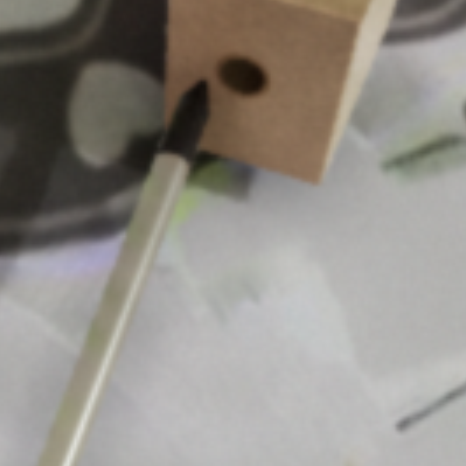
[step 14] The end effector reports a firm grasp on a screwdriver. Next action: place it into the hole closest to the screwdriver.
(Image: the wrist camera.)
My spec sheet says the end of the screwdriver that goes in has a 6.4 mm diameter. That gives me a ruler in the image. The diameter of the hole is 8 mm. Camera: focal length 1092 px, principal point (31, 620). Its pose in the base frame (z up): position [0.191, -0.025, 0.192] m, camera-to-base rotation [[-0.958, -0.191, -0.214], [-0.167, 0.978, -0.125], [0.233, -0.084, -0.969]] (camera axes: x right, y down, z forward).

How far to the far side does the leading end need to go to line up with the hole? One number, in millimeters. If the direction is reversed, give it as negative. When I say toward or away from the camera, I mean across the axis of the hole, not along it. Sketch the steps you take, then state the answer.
Leading end at (203, 82), hole at (242, 76)
Gap along the axis ≈ 2.1 mm
Pushed straight in, it lands at (207, 72)
Its miss has a component of 11.7 px to the far side
Scale that way ≈ 4.04 px/mm
Offset = 11.7 / 4.04 = 2.9 mm
Answer: -2.9

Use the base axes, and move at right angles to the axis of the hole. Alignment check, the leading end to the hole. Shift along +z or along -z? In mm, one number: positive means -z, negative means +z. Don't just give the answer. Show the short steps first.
Move right ≈ 5.7 mm, along [-0.96, 0.24, 0.14]
Move to the far side ≈ -2.9 mm, along [-0.13, 0.03, -0.99]
z: 5.7 × 0.14 + -2.9 × -0.99 = 3.7 mm
Answer: -3.7

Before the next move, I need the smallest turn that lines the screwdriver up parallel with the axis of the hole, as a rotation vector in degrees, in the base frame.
[-1, 0, -3]

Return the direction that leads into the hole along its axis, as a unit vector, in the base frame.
[-0.24, -0.97, 0.00]

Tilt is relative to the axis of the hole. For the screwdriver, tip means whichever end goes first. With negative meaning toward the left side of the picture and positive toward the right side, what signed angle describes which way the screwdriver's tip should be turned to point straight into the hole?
+3°

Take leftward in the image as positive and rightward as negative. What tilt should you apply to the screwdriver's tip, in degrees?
-3°

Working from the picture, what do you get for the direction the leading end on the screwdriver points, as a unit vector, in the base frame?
[-0.20, -0.98, -0.02]
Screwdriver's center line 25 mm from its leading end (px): (156, 205)
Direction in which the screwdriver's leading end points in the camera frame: [0.35, -0.92, 0.19]
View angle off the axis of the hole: 52°
